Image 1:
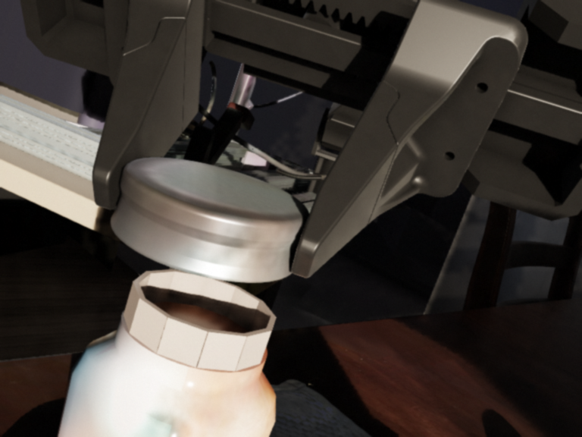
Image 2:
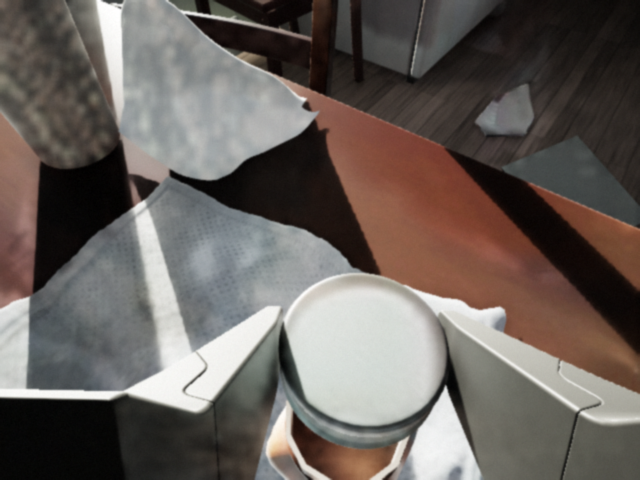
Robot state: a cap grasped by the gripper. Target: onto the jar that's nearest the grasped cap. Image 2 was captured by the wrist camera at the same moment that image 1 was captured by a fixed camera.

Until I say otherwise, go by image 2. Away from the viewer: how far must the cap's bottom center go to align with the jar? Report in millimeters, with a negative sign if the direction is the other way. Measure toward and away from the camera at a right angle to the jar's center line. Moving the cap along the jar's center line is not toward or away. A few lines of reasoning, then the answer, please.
Image 2: bottom at (359, 363), jar at (347, 415)
Image 1: bottom at (205, 240), jar at (206, 299)
Let g be the gap along the axis, d the offset away from image 2's camera, and s the offset to the right in image 2
s ≈ 0.4 mm
In image 2 it looks 13.4 mm out along the axis: 0.24 g + 0.97 d - 0.01 s = 13.4
In image 1 it looks 12.4 mm out along the axis: 0.93 g - 0.33 d + 0.14 s = 12.4
Solving: g = 16.7 mm, d = 9.7 mm
Answer: -9.7
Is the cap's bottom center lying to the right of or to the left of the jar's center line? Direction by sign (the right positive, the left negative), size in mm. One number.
0.4
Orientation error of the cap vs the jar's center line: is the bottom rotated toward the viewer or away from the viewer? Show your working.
Bottom at (359, 363)
10 mm back along its center line: (362, 345)
If it were straight, that would be at (361, 348)
The difference has a component of 2.8 px away from the viewer
At about 3.84 px/mm, that's 2.8 / 3.84 = 0.7 mm
Its rear end leans asin(0.7 / 10) = 4° that way, so its bottom points toward the viewer
Answer: toward
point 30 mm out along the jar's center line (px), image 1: (243, 184)
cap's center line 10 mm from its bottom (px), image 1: (217, 199)
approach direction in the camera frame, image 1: [-0.32, 0.93, 0.20]
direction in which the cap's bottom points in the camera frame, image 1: [-0.28, 0.92, 0.26]
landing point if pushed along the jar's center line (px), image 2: (355, 382)
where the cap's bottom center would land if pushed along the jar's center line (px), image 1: (184, 307)
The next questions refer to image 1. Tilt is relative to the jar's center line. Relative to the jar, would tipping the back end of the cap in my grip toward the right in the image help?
Yes
